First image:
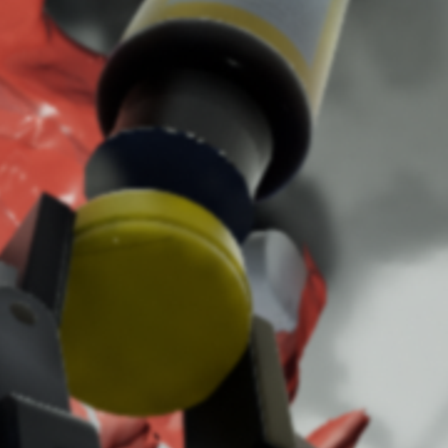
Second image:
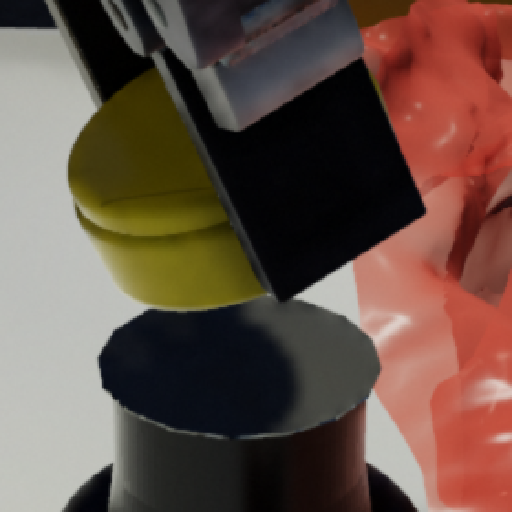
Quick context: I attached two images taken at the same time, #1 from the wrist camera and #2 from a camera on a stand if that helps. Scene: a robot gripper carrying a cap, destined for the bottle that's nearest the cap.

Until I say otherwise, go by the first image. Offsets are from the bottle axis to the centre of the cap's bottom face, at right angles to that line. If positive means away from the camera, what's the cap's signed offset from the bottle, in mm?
+4 mm

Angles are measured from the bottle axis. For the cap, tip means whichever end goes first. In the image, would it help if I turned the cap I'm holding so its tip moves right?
Yes

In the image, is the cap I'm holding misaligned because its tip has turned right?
No

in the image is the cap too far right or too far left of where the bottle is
too far right

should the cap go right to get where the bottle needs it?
no

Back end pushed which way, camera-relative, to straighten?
Away from the camera.

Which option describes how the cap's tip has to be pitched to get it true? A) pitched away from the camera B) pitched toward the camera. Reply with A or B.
B
